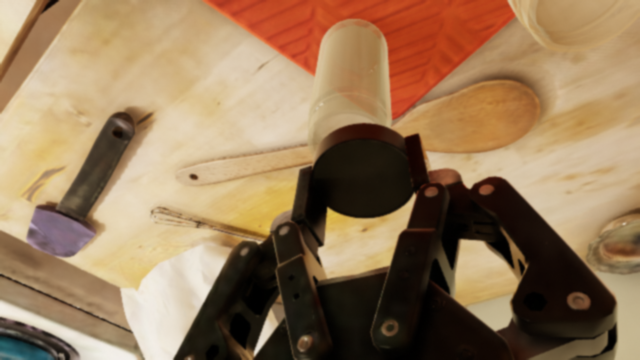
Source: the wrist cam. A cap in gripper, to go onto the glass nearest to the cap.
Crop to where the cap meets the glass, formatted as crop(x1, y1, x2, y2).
crop(270, 80, 460, 270)
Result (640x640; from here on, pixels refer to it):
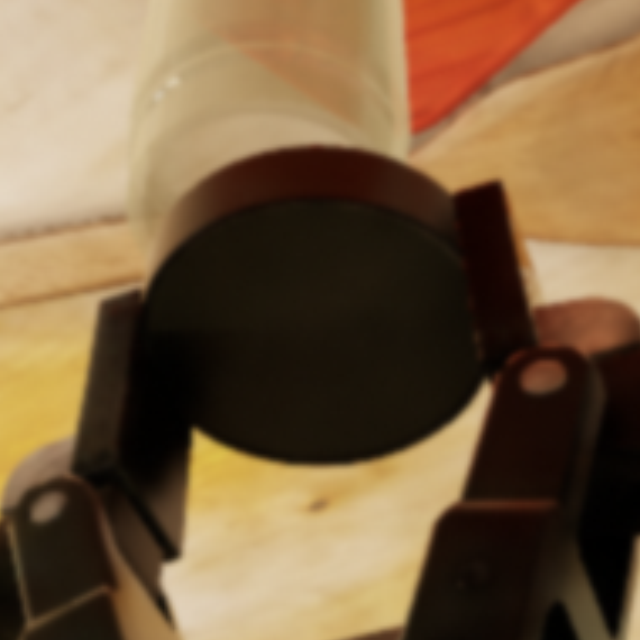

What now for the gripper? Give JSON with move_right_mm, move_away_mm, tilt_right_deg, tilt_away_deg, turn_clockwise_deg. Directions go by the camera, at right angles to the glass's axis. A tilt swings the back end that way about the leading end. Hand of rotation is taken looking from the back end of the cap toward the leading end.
{"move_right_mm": -8.4, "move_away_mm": 4.0, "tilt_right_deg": 0, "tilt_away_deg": 4, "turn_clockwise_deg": 0}

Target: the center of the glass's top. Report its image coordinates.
[263, 213]

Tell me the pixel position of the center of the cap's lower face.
[315, 289]

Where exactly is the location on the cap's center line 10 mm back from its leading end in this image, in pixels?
[315, 333]

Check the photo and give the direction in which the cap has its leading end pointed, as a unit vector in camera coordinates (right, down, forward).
[0.09, -0.66, 0.75]

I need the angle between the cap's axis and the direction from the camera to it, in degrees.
39.0°

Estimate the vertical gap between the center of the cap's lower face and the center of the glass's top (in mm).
21.4 mm

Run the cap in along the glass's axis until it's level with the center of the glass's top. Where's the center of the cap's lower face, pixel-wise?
[317, 195]

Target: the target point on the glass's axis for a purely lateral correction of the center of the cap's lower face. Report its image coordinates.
[258, 306]

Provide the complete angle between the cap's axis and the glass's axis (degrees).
4.5°
